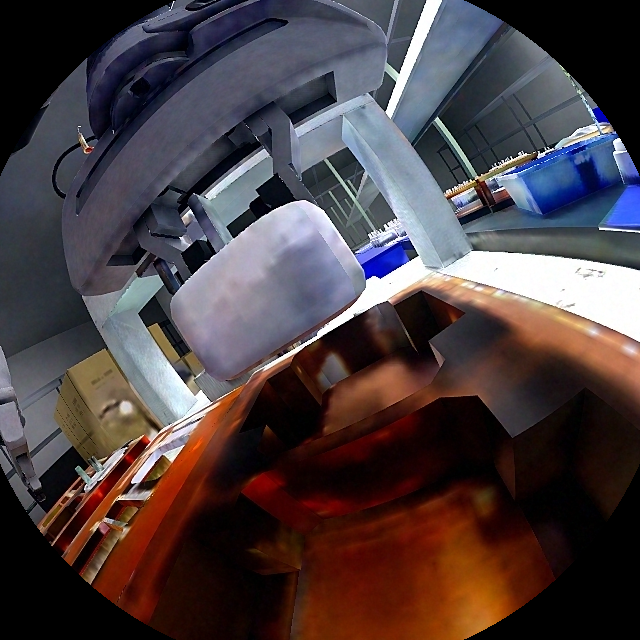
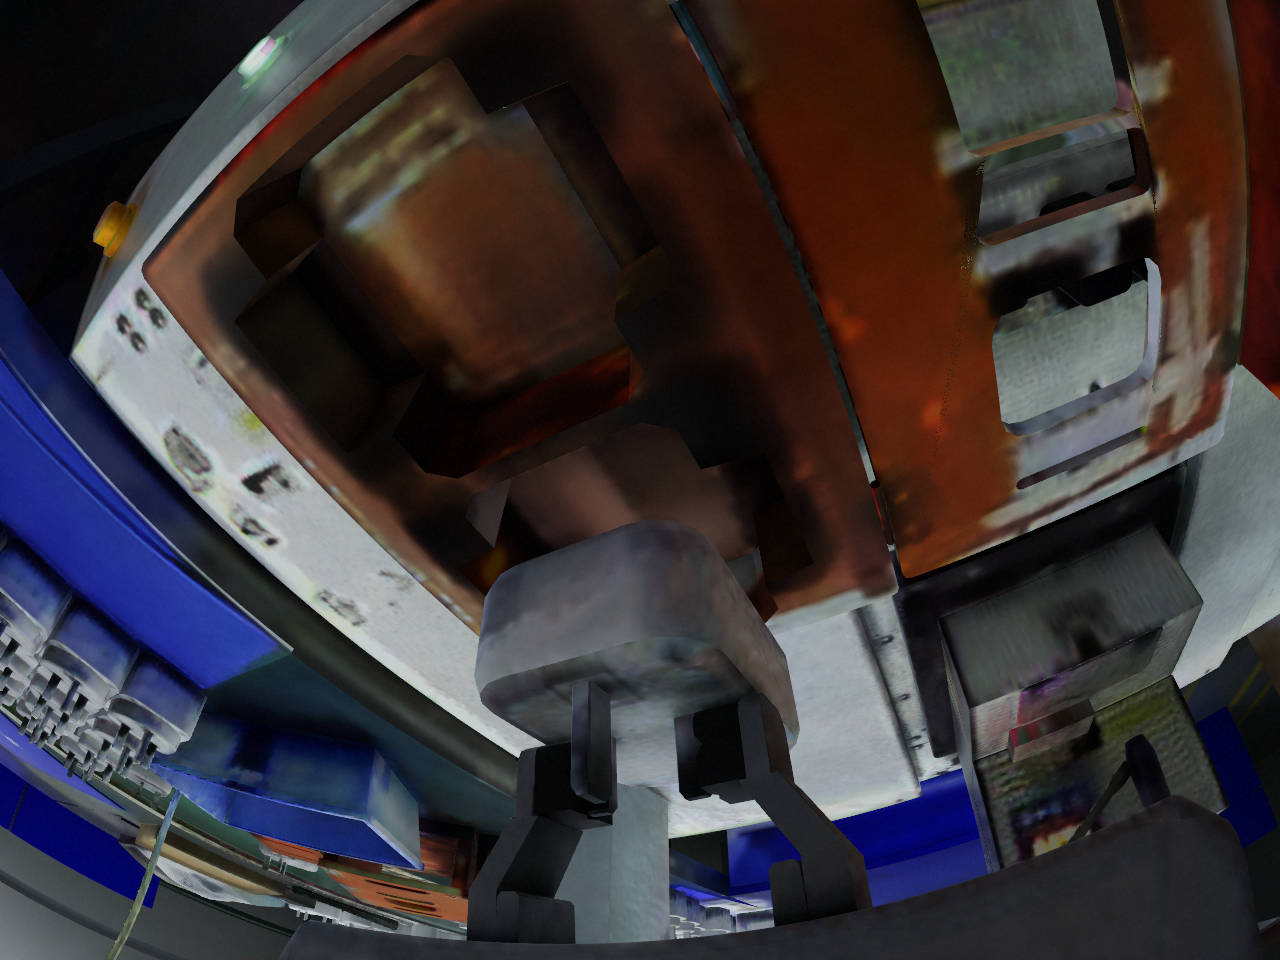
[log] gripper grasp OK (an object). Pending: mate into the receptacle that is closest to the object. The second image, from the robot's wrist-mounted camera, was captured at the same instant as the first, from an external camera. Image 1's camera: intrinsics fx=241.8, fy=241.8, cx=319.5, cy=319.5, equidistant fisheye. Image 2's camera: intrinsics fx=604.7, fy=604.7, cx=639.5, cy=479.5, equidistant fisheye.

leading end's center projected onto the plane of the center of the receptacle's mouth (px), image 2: [648, 567]
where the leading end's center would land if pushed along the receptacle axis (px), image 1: [332, 360]
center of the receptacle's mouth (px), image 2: [634, 569]
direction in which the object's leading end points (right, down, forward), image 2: [-0.04, -0.68, 0.73]
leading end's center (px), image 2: [649, 625]
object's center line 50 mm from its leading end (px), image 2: [660, 817]
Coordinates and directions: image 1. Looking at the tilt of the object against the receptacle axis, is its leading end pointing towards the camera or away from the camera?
towards
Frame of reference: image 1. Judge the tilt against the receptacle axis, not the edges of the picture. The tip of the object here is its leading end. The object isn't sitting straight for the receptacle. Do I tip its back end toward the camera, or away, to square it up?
Toward
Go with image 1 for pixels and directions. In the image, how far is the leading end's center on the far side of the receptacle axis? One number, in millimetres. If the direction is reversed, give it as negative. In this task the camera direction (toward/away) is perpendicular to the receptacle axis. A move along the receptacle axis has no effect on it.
+2.3
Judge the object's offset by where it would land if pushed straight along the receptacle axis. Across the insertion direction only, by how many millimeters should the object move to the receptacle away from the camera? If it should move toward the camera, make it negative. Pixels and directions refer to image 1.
-2.3 mm
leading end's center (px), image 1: [305, 321]
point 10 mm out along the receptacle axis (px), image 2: [633, 597]
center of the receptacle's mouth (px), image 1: [340, 357]
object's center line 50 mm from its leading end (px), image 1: [238, 218]
